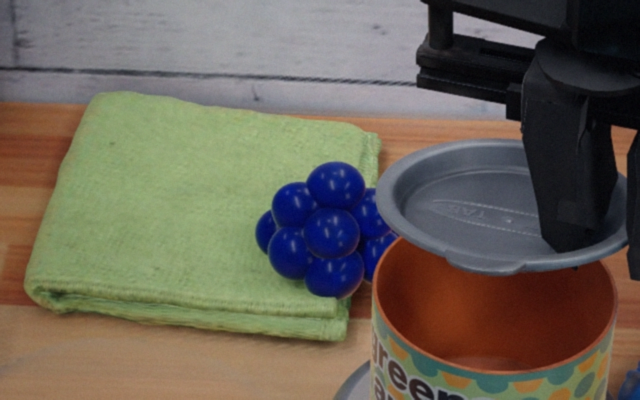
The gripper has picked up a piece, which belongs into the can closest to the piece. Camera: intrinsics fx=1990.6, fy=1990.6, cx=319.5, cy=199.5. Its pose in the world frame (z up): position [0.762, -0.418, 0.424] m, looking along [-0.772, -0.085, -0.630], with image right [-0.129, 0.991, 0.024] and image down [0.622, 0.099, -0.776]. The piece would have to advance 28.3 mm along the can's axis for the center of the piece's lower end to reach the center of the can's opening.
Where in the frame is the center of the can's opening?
(494, 289)

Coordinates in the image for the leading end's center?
(508, 221)

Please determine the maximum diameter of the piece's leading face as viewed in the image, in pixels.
220 px

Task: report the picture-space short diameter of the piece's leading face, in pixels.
104 px

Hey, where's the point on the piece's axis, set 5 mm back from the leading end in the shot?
(509, 203)

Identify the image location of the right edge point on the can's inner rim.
(614, 302)

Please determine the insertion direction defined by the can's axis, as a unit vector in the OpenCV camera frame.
[-0.02, 0.78, 0.63]

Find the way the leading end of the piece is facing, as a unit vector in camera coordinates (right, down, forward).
[-0.03, 0.88, 0.47]

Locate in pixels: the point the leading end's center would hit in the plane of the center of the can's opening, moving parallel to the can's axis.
(499, 307)

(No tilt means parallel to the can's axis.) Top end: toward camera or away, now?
away

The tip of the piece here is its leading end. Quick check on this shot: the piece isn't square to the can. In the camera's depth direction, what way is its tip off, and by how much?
Toward the camera, 11°

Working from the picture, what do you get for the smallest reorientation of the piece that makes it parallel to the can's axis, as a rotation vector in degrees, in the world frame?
[-1, 11, 0]

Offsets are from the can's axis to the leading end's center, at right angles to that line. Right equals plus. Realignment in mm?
-1.6 mm

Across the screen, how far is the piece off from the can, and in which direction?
1.6 mm to the right

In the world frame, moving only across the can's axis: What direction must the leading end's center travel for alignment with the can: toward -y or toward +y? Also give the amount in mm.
-y, 1.5 mm

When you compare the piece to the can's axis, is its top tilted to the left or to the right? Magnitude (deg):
Left, 1 degree

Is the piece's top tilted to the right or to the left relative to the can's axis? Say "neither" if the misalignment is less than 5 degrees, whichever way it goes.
neither

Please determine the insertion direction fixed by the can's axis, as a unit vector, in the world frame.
[0.00, 0.00, -1.00]

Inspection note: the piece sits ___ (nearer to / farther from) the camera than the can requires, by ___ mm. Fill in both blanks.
Nearer to, 6.8 mm
